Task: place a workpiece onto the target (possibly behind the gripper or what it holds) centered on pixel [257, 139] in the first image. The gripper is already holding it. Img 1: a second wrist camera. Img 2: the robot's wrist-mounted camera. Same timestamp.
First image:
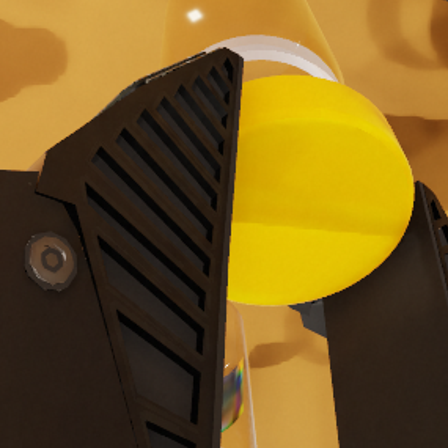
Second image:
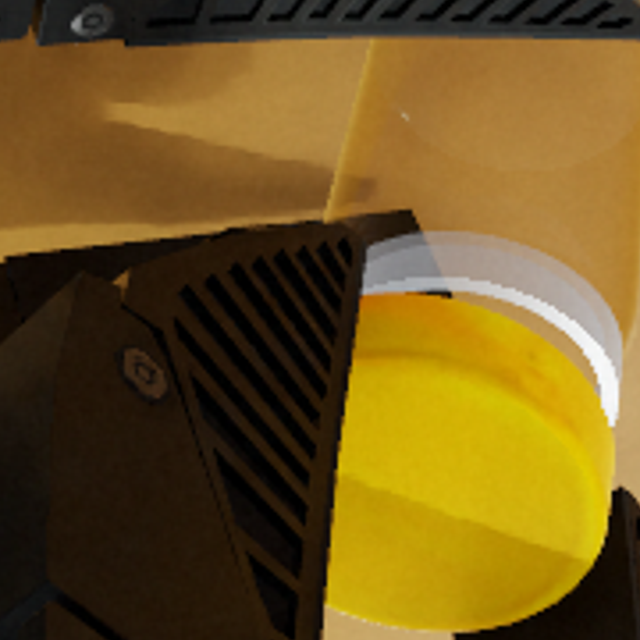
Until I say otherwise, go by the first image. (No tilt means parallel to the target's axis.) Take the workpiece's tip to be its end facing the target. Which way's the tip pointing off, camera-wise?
Toward the camera.
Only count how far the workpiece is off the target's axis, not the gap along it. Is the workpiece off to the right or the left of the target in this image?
The right
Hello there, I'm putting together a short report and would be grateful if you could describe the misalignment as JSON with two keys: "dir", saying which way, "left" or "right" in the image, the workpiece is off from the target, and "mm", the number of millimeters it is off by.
{"dir": "right", "mm": 3}
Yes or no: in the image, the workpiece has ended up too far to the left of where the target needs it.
No
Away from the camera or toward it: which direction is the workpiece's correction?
Toward the camera.
